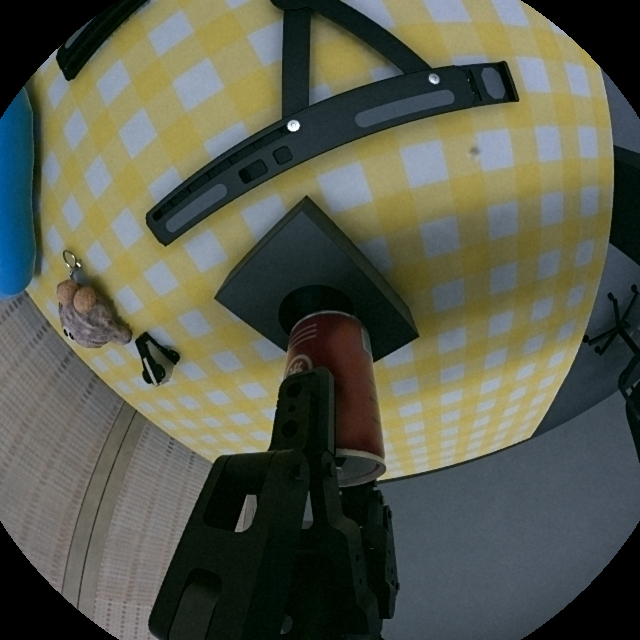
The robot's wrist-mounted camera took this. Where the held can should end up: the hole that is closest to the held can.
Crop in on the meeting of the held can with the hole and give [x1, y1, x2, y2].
[230, 230, 400, 400]
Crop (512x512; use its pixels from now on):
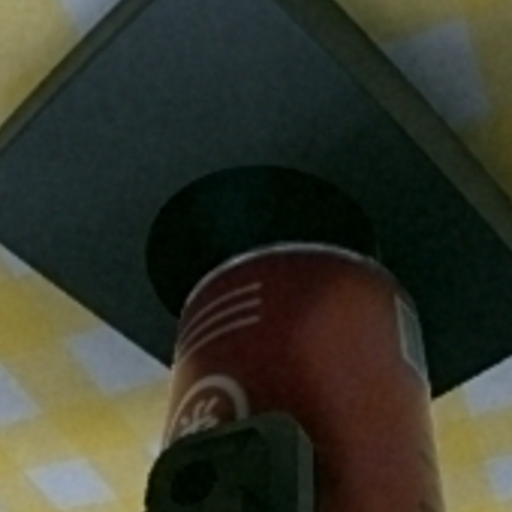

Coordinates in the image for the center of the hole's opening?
(262, 266)

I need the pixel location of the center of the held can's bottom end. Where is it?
(299, 332)

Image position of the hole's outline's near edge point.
(264, 164)

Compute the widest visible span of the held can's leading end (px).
236 px

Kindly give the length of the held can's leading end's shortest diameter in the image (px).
170 px

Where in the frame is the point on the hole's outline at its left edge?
(145, 262)

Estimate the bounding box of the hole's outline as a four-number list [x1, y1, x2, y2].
[145, 165, 380, 349]

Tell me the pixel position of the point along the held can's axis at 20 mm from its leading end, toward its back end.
(299, 404)

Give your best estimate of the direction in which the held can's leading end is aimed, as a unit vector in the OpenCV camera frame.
[0.03, -0.64, 0.77]

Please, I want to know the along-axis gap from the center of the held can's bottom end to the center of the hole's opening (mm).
12.4 mm

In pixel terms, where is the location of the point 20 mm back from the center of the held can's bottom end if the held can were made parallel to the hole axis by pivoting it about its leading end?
(298, 403)

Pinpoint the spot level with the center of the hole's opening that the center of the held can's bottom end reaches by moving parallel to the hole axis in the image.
(299, 294)

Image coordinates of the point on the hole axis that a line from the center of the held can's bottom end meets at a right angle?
(260, 303)

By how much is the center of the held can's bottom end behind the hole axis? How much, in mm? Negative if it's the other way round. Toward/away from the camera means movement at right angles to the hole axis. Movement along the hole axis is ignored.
7.7

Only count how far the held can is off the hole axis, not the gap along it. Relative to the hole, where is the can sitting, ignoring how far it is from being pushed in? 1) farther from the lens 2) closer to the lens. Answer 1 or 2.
1
